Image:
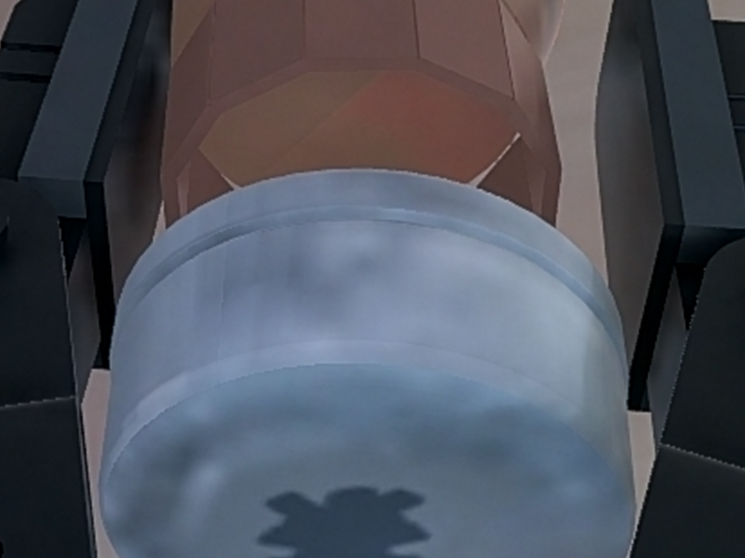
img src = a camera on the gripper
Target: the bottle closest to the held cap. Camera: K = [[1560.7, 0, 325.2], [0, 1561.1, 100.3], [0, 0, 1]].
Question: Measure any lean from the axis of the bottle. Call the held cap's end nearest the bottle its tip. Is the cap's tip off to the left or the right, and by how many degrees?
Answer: The right, 3.5°
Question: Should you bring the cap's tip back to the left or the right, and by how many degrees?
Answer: The left, 3.5°
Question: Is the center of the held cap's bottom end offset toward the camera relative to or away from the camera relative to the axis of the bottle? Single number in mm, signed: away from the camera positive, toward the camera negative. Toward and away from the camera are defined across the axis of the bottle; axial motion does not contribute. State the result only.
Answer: 2.3
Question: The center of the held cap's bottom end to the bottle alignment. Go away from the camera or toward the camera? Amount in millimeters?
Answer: Toward, 2.3 mm
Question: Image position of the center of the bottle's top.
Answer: (361, 211)
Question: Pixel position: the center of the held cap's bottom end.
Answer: (367, 350)
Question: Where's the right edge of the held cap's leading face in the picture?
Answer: (623, 355)
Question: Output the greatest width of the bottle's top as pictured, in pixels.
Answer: 403 px
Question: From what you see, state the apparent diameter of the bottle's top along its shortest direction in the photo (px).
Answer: 286 px
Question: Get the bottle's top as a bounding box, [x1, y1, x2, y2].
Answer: [158, 57, 561, 343]
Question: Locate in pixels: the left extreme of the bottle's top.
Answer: (158, 217)
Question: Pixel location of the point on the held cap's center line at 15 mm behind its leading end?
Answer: (360, 508)
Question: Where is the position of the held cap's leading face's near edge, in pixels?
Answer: (362, 165)
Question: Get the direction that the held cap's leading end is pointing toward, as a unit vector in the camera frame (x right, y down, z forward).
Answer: [0.06, -0.65, 0.76]
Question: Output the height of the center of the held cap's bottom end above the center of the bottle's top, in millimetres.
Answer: 13.7 mm
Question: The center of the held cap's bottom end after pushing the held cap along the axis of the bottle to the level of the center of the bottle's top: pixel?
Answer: (364, 230)
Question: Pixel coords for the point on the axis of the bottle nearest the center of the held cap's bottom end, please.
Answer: (364, 331)
